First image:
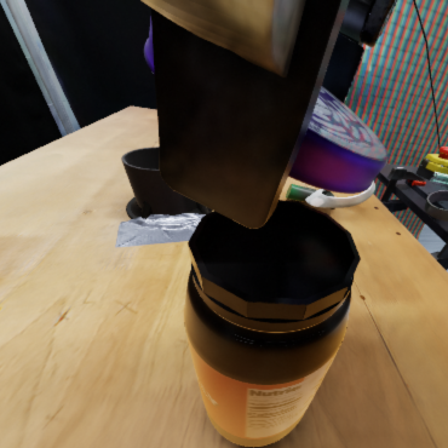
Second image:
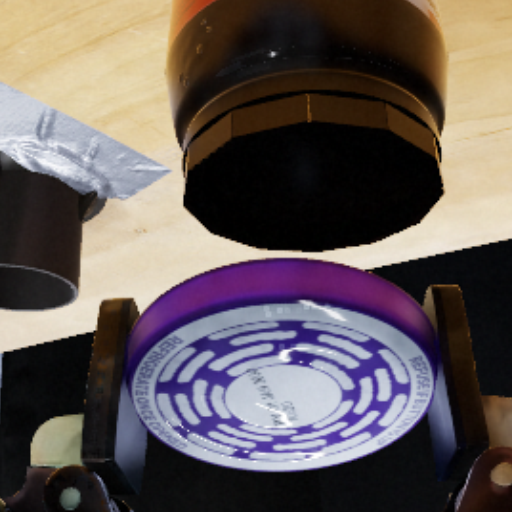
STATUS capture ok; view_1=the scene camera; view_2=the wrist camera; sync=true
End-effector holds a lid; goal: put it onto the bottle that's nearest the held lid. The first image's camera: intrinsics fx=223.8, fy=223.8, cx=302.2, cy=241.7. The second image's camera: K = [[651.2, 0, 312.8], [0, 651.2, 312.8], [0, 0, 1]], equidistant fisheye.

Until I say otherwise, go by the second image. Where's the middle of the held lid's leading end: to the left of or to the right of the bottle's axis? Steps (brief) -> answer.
Leading end at (281, 366), bottle at (314, 199)
Gap along the axis ≈ 36.9 mm
Pushed straight on, it lands at (277, 213)
Its miss has a component of 37.9 px left
Scale that way ≈ 4.34 px/mm
Offset = 37.9 / 4.34 = 8.7 mm
So: Left
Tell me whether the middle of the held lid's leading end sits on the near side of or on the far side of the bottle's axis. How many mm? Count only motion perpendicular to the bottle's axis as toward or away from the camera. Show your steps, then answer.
The second image: leading end at (281, 366), bottle at (314, 199)
The first image: leading end at (281, 116), bottle at (279, 237)
Let g be the gap along the axis, d the offset away from the second image's camera, and s the offset to the right in the second image
s ≈ -8.7 mm
In the second image it looks 35.1 mm out along the axis: 0.87 g + 0.49 d + 0.02 s = 35.1
In the first image it looks -4.0 mm across the axis (right is positive): -0.97 d - 0.23 s = -4.0
Solving: g = 37.1 mm, d = 6.2 mm
So: Far side, 6.2 mm
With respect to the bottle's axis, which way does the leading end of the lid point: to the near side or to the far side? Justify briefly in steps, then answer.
If it were straight, the lid would be seen about 75° from end-on
It's seen about 54° from end-on
Its back end leans 75 - 54 = 21° to the near side, so its leading end points to the far side
So: Far side
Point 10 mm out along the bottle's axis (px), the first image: (282, 213)
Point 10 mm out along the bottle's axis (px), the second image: (316, 238)
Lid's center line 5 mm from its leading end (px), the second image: (282, 385)
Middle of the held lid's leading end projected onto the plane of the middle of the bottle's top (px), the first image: (270, 220)
